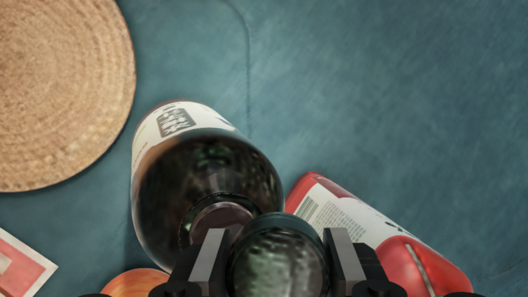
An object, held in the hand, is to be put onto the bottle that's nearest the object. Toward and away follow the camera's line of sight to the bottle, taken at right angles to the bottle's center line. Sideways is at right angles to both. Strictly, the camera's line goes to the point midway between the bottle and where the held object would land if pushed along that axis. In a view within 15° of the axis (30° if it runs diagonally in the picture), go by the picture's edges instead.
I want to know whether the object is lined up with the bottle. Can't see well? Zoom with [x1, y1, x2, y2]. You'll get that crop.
[140, 37, 400, 297]
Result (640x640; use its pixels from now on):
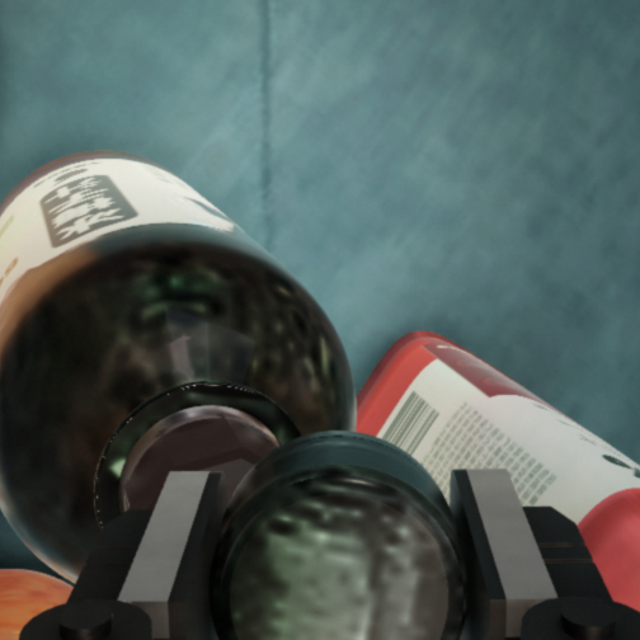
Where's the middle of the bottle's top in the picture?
[227, 534]
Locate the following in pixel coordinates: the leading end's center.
[338, 543]
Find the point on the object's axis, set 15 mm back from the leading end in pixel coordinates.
[338, 587]
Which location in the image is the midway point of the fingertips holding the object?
[339, 563]
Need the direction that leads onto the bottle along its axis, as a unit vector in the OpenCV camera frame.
[-0.25, -0.19, 0.95]
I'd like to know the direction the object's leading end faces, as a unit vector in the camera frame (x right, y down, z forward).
[0.02, -0.11, 0.99]
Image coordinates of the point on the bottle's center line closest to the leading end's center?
[244, 570]
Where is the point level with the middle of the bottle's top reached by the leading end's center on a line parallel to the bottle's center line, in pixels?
[315, 510]
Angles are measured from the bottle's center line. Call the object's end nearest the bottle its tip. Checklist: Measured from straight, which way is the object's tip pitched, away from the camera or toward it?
The tip is pitched 11.9° away from the camera.
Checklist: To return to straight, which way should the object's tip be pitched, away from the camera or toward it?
The tip should be pitched 11.9° toward the camera.
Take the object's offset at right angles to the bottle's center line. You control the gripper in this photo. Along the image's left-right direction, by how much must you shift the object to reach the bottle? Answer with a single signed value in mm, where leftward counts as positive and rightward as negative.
+11.7 mm
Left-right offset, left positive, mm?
-11.7 mm
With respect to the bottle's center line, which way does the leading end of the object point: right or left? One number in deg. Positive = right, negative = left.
11.2
